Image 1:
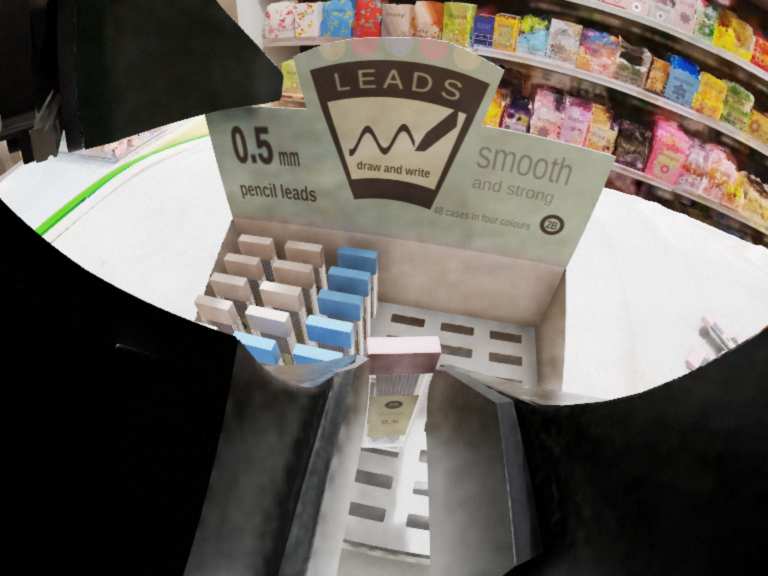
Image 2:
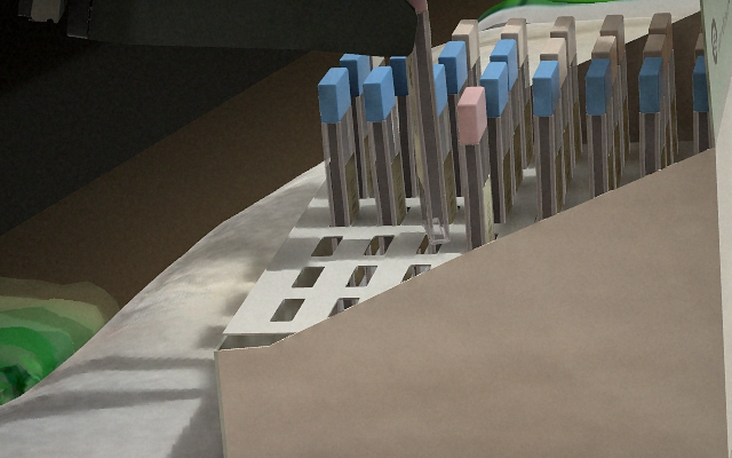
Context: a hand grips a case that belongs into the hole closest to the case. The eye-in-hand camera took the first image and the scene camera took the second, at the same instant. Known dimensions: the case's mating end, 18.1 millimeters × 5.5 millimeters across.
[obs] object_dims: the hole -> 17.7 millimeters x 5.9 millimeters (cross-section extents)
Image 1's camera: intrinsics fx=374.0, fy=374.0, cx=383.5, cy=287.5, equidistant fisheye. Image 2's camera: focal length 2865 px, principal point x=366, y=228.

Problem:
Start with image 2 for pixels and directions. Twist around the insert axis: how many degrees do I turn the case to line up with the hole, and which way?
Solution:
16°, clockwise

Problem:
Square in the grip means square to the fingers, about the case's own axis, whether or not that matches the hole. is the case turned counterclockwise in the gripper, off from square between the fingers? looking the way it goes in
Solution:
yes

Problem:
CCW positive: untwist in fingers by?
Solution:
-9°

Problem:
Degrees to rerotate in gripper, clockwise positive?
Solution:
+9°

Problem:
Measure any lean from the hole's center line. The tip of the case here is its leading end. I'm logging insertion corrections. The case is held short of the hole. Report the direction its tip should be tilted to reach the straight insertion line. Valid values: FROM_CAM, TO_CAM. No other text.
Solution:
TO_CAM

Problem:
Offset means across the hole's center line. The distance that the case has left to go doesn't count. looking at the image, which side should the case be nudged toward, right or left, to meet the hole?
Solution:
left

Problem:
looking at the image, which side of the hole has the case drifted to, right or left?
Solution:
right

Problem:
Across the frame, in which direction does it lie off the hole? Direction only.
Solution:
right

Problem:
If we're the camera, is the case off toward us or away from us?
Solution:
toward us

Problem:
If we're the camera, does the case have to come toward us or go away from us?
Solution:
away from us
